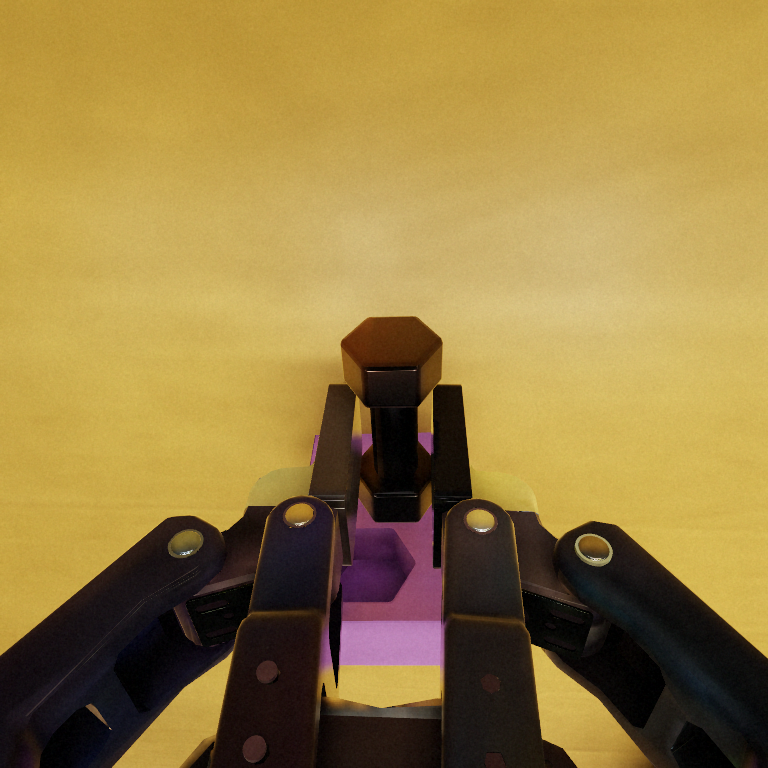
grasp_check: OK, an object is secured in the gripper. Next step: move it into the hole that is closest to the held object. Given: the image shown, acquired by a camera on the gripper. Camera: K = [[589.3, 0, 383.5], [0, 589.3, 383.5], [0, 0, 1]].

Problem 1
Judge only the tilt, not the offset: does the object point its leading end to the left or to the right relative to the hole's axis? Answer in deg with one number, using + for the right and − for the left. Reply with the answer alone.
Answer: -1.1

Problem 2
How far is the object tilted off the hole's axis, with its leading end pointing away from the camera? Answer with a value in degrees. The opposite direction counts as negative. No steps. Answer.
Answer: 0.0
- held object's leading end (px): x=397, y=496
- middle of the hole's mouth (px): x=368, y=563
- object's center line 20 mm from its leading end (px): x=395, y=440
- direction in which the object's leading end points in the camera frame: [0.04, 0.78, 0.62]
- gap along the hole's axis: 28.4 mm
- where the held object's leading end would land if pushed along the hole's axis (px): x=401, y=561
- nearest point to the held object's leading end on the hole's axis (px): x=360, y=498
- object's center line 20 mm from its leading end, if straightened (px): x=393, y=440
